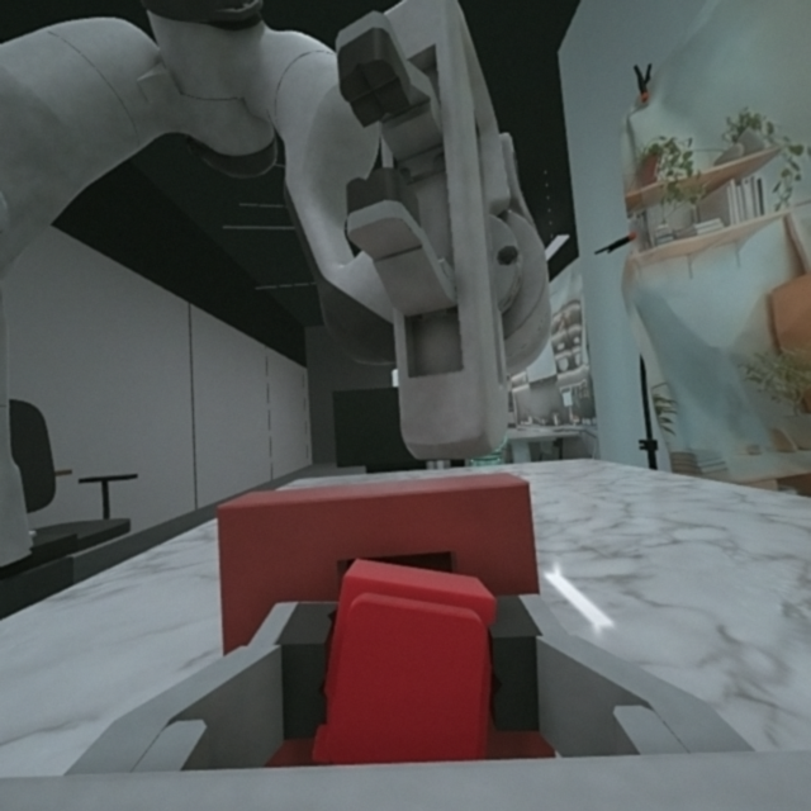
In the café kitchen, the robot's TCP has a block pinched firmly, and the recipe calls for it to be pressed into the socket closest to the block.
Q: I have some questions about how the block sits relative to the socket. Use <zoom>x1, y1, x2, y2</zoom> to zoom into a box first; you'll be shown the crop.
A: <zoom>280, 490, 570, 780</zoom>
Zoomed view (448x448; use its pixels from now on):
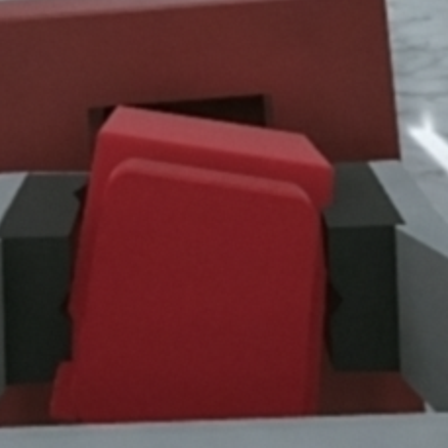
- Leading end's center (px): (197, 226)
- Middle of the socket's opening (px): (186, 196)
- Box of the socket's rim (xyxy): [87, 93, 287, 301]
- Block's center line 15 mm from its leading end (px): (198, 270)
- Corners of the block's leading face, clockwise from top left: (117, 105), (304, 134), (285, 360), (80, 325)
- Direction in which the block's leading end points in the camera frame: [-0.01, 0.25, 0.97]
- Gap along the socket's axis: 7.0 mm
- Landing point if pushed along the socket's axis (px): (196, 201)
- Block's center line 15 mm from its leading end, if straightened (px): (198, 295)
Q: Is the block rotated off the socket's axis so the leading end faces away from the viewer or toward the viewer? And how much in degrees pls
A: 11.0 degrees away
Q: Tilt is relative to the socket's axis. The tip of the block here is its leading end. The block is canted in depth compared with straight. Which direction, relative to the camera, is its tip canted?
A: Away from the camera
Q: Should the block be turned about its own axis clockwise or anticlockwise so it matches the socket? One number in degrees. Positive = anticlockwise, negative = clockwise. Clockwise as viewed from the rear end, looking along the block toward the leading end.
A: 12.7
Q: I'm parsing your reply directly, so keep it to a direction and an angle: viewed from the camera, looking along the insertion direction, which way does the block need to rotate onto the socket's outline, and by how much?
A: counterclockwise 12.7°
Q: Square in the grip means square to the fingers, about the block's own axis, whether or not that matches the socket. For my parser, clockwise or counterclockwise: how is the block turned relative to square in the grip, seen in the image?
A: clockwise
